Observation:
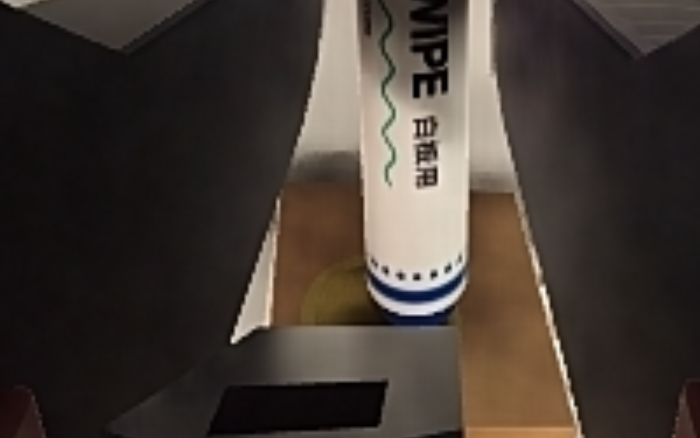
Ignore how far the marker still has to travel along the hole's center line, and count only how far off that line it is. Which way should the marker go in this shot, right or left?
It should go left.

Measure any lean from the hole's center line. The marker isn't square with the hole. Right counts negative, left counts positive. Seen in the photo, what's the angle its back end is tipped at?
11°

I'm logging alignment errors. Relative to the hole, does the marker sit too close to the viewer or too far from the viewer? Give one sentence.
It sits too far from the viewer.

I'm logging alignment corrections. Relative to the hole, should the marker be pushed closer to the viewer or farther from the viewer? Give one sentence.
It should be pushed closer to the viewer.

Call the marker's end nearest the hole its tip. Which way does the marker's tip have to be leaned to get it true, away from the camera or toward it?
Away

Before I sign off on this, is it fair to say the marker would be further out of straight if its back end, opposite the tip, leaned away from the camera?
Yes
